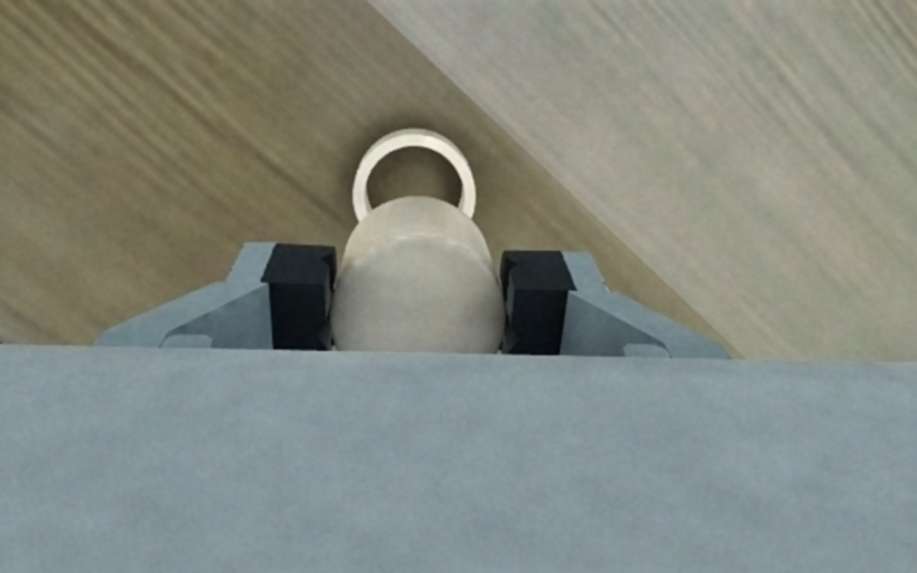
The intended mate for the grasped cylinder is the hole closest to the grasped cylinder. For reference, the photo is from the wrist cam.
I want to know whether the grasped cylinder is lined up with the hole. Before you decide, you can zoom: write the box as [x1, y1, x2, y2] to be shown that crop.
[210, 80, 590, 460]
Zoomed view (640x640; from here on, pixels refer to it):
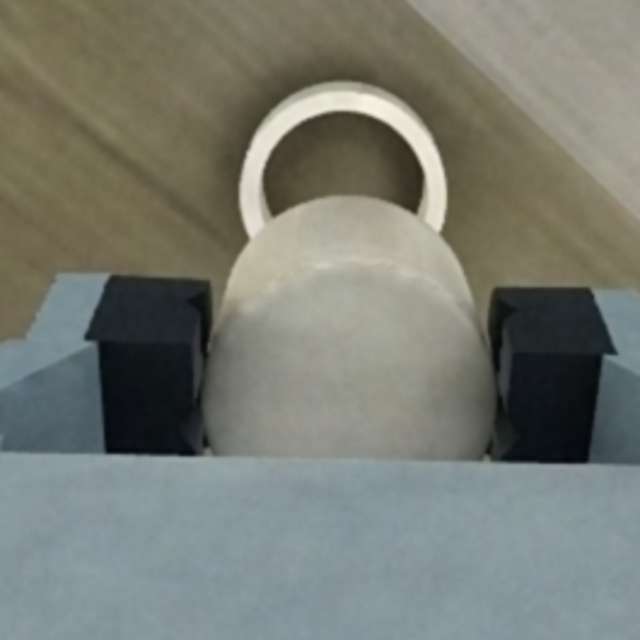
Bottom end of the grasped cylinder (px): (347, 314)
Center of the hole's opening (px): (343, 196)
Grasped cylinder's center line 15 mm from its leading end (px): (349, 357)
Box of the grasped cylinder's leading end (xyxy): [224, 193, 469, 427]
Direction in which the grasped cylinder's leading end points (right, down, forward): [-0.06, -0.33, 0.94]

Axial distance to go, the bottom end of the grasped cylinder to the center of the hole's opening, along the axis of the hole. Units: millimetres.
Unclear from nearly end-on: about 84 to 110 mm. A look from the side would settle it.
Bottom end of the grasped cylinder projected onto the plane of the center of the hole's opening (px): (349, 157)
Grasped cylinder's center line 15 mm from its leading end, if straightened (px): (347, 357)
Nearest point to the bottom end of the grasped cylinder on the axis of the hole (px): (337, 374)

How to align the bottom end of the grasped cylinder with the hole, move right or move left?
Left

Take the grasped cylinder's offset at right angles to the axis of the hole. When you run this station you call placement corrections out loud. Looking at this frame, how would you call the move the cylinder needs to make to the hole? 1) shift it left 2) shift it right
1

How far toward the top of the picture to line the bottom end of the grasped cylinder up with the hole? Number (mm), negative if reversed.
-7.6

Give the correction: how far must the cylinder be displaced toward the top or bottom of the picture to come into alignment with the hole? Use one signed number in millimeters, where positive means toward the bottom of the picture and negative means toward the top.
+7.6 mm

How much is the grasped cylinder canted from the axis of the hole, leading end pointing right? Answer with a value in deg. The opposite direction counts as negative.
-0.7
